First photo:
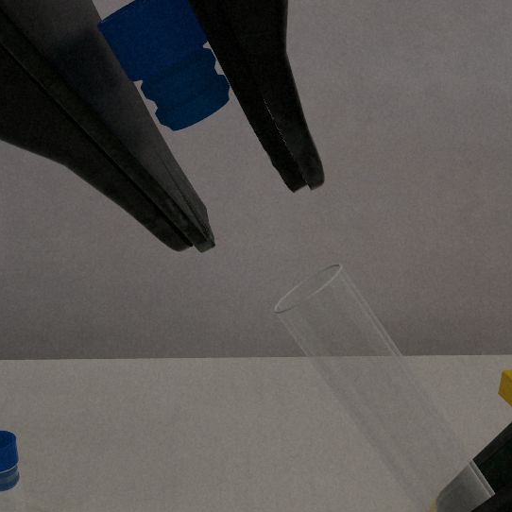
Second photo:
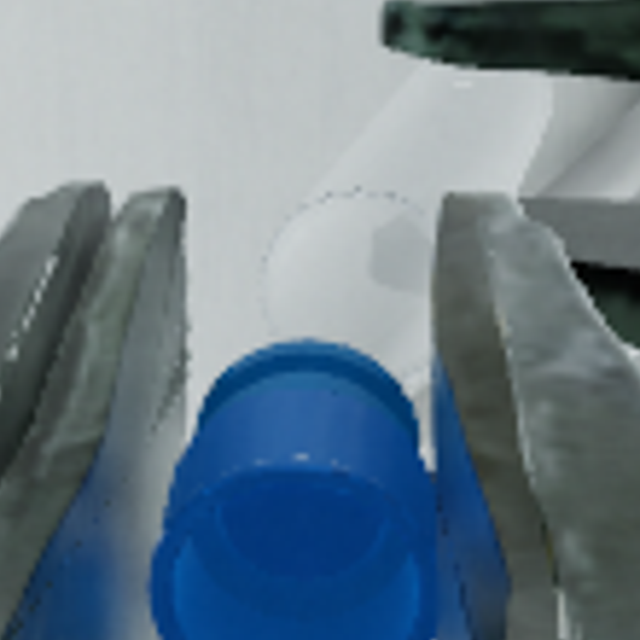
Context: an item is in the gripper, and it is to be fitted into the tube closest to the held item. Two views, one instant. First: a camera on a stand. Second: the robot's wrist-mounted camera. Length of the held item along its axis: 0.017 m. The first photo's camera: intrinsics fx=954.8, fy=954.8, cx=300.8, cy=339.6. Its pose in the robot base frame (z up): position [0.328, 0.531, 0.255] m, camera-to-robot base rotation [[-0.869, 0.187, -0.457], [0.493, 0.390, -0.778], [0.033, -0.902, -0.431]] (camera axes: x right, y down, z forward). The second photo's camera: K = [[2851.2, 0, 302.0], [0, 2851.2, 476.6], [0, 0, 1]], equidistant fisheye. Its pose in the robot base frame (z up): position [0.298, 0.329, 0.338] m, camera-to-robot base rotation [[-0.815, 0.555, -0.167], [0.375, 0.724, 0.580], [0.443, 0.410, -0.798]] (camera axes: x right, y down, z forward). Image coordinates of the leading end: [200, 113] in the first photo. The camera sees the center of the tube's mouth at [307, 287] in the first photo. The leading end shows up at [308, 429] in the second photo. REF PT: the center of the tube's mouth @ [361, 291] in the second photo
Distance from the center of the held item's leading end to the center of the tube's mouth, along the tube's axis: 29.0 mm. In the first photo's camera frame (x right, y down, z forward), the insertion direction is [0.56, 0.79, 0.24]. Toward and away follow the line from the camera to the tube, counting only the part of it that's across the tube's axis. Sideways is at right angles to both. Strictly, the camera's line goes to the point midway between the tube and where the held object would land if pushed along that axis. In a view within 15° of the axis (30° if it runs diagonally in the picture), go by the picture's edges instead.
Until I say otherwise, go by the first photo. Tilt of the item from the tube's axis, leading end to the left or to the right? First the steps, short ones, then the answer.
Leading end at [200, 113]
10 mm back along its center line: [164, 48]
If it were straight, that would be at [157, 52]
The difference has a component of 7.6 px to the right
At about 7.35 px/mm, that's 7.6 / 7.35 = 1.0 mm
Its rear end leans asin(1.0 / 10) = 6° that way, so its leading end points to the left
Final answer: left
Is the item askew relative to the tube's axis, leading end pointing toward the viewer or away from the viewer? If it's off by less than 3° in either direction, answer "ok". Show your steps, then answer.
If it were straight, the item would be seen about 90° from end-on
It's seen about 80° from end-on
Its rear end leans 90 - 80 = 10° toward the viewer, so its leading end points away from the viewer
Final answer: away
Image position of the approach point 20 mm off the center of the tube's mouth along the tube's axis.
[228, 174]
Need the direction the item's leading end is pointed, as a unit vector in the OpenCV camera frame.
[0.44, 0.79, 0.42]
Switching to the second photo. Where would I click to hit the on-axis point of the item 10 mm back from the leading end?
[300, 525]
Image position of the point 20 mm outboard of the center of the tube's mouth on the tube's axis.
[306, 378]
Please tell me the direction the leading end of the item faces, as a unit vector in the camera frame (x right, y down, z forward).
[0.04, -0.45, 0.89]
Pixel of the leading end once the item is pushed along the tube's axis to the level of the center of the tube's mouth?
[387, 294]
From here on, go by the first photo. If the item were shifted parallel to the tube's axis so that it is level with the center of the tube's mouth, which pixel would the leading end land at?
[316, 281]
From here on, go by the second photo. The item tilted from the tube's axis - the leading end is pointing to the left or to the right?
left
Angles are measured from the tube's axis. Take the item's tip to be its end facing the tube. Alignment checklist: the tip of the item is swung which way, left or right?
left
